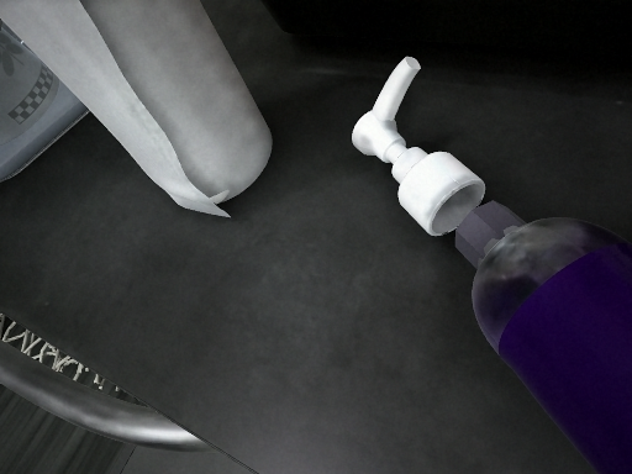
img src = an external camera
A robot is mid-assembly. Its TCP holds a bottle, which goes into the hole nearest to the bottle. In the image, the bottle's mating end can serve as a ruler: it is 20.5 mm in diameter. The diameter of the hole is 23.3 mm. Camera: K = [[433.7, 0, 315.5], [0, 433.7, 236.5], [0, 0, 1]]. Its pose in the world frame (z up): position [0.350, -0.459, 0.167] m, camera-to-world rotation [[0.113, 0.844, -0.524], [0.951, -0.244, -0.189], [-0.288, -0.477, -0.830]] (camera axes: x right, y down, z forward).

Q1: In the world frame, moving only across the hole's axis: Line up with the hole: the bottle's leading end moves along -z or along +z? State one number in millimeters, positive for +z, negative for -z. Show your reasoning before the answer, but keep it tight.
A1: Move toward the bottom of the picture ≈ 1.1 mm, along [0.39, -0.85, -0.37]
Move to the far side ≈ 1.4 mm, along [-0.16, 0.33, -0.93]
z: 1.1 × -0.37 + 1.4 × -0.93 = -1.7 mm
=> -1.7
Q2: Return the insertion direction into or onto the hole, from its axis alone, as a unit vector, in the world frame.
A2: [-0.91, -0.42, 0.00]
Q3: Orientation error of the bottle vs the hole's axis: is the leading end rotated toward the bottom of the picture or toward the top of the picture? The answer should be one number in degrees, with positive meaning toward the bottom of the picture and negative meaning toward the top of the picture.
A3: 0
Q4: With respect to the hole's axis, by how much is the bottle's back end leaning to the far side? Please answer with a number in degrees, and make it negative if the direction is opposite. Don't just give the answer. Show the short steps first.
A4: If it were straight, the bottle would be seen about 69° from end-on
It's seen about 57° from end-on
Its back end leans 69 - 57 = 12° to the near side, so its leading end points to the far side
=> -12
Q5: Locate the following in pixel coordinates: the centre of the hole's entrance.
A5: (457, 209)
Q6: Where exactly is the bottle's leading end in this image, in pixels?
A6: (480, 226)
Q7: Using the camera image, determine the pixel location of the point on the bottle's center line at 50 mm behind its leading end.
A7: (598, 335)
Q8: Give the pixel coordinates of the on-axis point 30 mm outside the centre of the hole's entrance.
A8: (518, 266)
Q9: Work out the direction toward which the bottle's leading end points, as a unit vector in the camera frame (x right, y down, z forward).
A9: [-0.36, -0.60, 0.71]
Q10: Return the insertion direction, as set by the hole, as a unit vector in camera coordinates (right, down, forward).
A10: [-0.50, -0.67, 0.55]
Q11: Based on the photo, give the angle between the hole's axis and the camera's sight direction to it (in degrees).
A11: 66°
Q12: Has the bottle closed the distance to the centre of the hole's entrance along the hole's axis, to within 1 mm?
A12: No
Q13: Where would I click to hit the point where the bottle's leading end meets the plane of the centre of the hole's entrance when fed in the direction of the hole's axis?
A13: (458, 206)
